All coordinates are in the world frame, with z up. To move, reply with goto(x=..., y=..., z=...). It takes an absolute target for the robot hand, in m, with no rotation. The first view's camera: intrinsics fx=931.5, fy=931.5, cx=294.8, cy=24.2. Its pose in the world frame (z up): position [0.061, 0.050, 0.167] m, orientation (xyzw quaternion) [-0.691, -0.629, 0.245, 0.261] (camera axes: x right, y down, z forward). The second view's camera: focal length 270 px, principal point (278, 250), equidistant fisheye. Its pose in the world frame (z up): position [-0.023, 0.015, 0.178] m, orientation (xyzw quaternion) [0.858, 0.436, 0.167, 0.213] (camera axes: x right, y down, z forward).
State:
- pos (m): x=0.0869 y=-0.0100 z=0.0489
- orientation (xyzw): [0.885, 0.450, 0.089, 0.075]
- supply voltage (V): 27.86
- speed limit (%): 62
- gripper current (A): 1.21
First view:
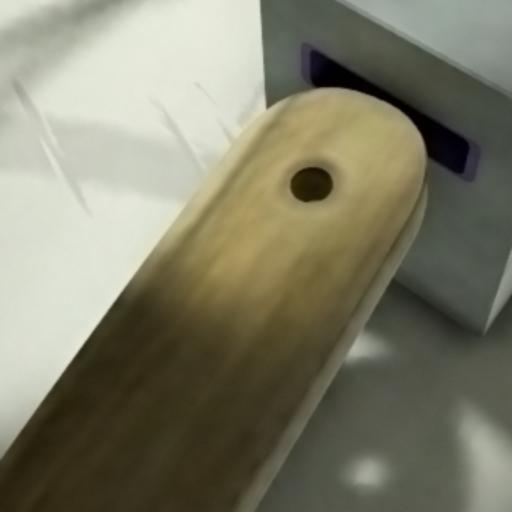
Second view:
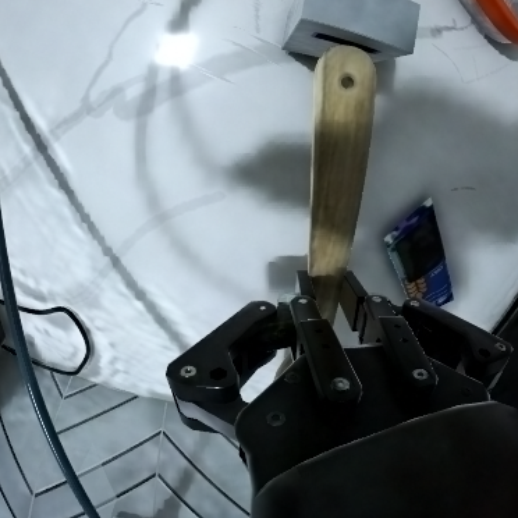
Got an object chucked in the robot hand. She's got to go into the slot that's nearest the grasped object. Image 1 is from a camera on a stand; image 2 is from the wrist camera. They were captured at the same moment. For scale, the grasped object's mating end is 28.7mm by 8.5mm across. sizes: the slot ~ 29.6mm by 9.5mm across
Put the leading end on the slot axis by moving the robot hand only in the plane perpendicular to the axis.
goto(x=0.0872, y=-0.0097, z=0.0464)

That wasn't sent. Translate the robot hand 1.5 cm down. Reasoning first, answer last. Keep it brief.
Now at x=0.0869 y=-0.0100 z=0.0489
Move by x=0.0000 y=0.0000 z=-0.0150
x: 0.0869 + 0.0000 = 0.0869
y: -0.0100 + 0.0000 = -0.0100
z: 0.0489 - 0.0150 = 0.0339
So: goto(x=0.0869, y=-0.0100, z=0.0339)
